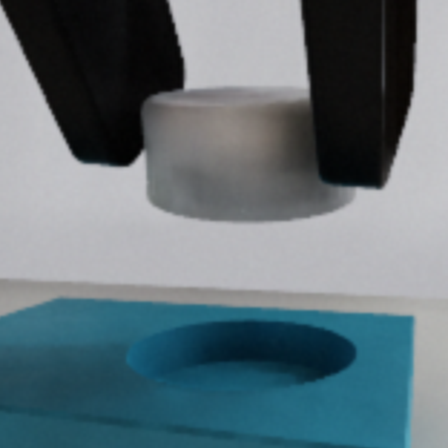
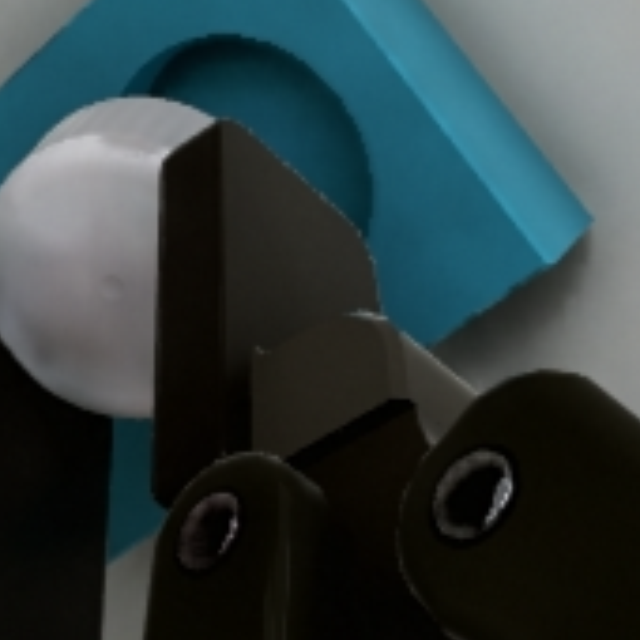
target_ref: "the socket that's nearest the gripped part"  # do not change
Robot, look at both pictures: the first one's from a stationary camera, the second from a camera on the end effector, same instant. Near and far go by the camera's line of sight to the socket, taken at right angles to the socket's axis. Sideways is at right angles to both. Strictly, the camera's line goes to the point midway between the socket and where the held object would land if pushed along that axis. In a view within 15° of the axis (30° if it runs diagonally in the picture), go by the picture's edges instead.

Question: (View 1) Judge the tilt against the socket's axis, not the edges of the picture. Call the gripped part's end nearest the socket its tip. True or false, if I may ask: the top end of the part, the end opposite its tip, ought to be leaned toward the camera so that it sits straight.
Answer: False

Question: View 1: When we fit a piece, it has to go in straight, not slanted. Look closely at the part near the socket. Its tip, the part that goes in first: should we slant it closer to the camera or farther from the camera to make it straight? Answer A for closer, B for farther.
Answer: A

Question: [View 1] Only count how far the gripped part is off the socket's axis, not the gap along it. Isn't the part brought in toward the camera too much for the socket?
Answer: Yes

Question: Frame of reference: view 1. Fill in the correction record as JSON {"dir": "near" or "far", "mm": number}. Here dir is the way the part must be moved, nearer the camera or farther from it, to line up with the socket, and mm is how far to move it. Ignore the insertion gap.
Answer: {"dir": "far", "mm": 2}

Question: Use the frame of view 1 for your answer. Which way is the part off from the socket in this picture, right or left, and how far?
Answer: Right, 2 mm

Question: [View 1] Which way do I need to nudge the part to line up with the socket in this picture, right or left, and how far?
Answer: Left, 2 mm
